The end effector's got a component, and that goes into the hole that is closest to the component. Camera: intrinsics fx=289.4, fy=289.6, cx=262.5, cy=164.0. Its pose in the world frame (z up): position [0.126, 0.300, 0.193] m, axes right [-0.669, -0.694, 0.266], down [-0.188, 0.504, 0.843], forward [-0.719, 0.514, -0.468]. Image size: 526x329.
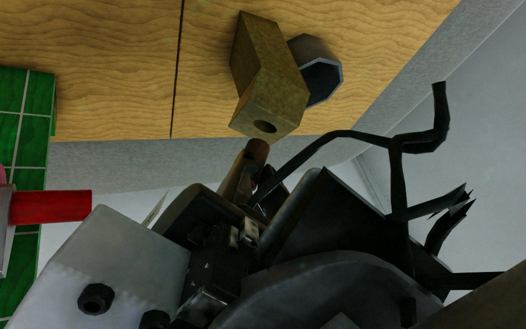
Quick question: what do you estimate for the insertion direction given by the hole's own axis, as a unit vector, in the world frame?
[-0.27, -0.53, -0.81]
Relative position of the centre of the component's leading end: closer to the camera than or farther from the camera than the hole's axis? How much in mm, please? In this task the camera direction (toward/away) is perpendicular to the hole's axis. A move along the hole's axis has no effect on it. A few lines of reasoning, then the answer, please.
Leading end at [258, 146], hole at [265, 126]
Gap along the axis ≈ 16.6 mm
Pushed straight in, it lands at [267, 123]
Its miss has a component of 3.5 px closer to the camera
Scale that way ≈ 0.65 px/mm
Offset = 3.5 / 0.65 = 5.4 mm
Final answer: closer, 5.4 mm
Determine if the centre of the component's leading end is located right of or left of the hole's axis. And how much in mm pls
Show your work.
Leading end at [258, 146], hole at [265, 126]
Gap along the axis ≈ 16.6 mm
Pushed straight in, it lands at [267, 123]
Its miss has a component of 1.2 px right
Scale that way ≈ 1.54 px/mm
Offset = 1.2 / 1.54 = 0.8 mm
Final answer: right, 0.8 mm
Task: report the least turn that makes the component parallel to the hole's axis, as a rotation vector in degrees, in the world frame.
[-14, -10, 11]
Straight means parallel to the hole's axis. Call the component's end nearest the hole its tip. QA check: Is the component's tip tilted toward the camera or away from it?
The tip is tilted 20° away from the camera.
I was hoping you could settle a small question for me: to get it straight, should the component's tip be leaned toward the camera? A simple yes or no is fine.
Yes
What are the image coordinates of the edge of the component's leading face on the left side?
[247, 142]
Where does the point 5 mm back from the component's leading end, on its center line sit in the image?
[256, 152]
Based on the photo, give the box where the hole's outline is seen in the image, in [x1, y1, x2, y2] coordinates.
[253, 119, 276, 133]
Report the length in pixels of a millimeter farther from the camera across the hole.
0.6
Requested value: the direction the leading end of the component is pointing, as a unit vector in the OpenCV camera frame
[0.28, -0.74, 0.61]
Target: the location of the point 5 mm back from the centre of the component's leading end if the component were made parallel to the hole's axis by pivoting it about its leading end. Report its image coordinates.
[256, 153]
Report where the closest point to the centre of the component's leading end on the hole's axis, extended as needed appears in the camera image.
[256, 148]
